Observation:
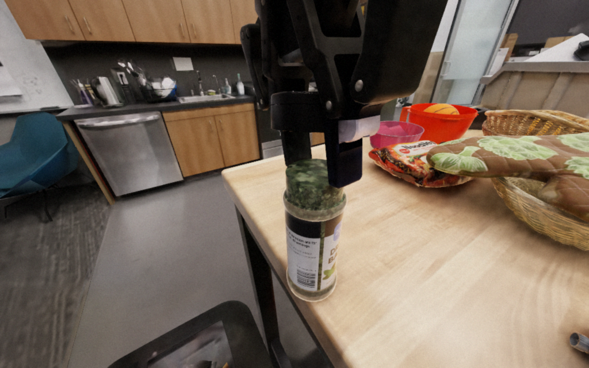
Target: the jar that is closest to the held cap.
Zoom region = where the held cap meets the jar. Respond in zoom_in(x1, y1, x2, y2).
zoom_in(240, 70, 390, 220)
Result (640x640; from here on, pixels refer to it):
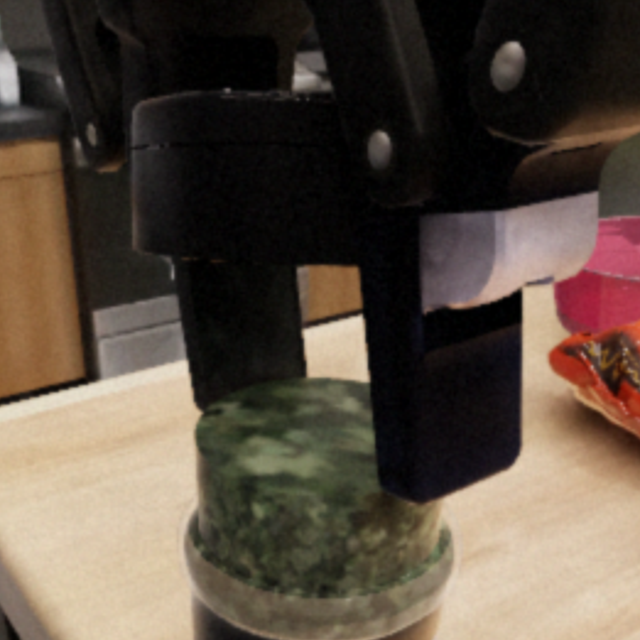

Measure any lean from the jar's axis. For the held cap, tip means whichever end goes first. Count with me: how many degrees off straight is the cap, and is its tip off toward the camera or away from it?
13 degrees, toward the camera.

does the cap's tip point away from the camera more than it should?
no

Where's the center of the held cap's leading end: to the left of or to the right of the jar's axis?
Left

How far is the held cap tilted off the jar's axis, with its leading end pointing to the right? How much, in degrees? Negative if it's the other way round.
-2

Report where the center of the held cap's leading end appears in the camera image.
[300, 253]

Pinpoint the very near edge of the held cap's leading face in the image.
[298, 265]

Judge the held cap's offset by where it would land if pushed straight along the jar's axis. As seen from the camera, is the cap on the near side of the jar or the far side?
far

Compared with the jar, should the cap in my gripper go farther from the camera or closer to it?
It should go closer to the camera.

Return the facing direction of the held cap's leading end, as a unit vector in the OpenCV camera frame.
[-0.03, 0.95, 0.32]

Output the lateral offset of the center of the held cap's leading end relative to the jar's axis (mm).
4.5 mm
